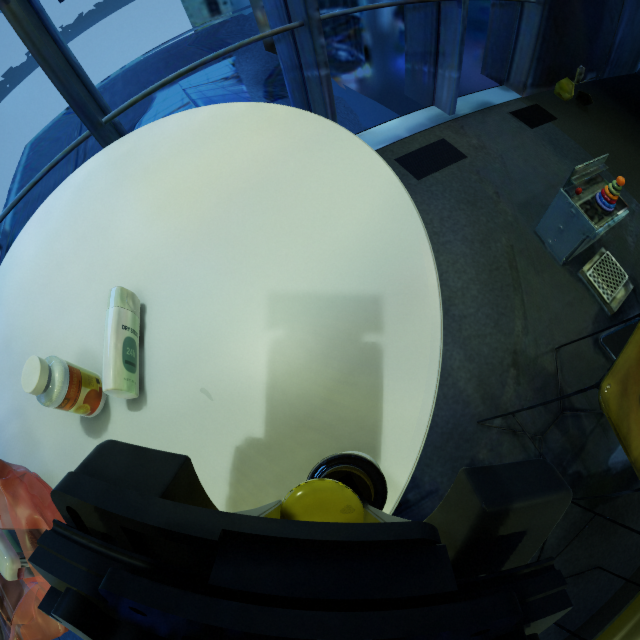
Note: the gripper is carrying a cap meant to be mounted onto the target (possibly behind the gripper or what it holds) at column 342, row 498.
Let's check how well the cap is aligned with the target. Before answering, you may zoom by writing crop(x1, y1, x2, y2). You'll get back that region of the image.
crop(220, 430, 380, 590)
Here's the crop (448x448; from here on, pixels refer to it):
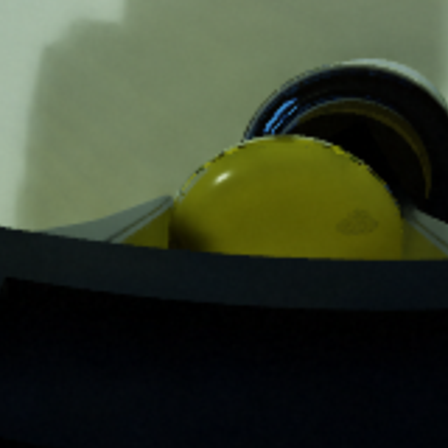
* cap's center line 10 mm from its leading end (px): [284, 253]
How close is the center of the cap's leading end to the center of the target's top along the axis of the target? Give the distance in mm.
Hard to tell when looking along the axis: probably 0 to 16 mm. A look from the side would help.
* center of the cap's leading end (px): [285, 241]
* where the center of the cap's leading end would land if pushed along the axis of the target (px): [293, 230]
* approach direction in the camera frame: [0.15, 0.38, 0.91]
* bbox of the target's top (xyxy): [258, 112, 426, 271]
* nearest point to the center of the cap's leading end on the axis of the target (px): [336, 202]
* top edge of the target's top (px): [341, 111]
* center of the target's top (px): [341, 192]
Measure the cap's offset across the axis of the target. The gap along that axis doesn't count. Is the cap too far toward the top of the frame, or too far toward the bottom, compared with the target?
Too far toward the bottom
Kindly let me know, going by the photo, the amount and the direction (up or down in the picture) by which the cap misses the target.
Down, 7.6 mm
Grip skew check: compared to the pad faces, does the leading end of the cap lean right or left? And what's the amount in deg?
0 deg
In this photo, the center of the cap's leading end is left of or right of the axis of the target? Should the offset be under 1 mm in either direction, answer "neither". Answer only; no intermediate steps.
left
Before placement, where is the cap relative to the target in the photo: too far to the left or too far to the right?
It's too far to the left.
